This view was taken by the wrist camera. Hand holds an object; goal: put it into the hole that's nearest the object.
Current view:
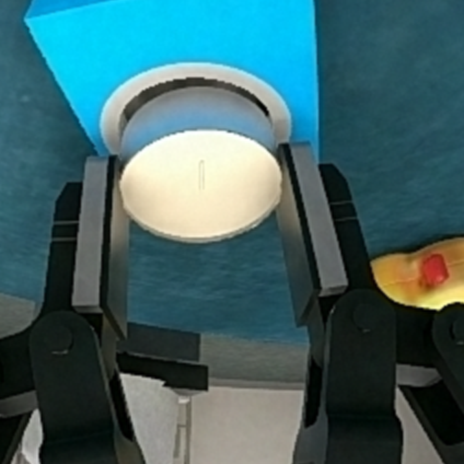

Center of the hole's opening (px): (195, 134)
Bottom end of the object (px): (197, 148)
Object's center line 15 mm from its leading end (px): (201, 192)
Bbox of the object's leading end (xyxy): [122, 85, 273, 199]
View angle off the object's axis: 42°
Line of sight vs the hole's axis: 50°
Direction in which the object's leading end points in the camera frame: [-0.02, -0.63, 0.77]
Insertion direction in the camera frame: [0.03, -0.76, 0.65]
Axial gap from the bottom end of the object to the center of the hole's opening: 4.2 mm
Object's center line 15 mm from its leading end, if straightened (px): (197, 199)
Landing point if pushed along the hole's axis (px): (198, 135)
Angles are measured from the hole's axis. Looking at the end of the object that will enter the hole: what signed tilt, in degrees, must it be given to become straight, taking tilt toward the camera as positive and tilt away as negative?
10°
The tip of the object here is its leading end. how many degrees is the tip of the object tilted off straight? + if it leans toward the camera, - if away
-10°
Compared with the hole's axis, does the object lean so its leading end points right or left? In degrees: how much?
Left, 3°
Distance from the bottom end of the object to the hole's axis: 0.6 mm
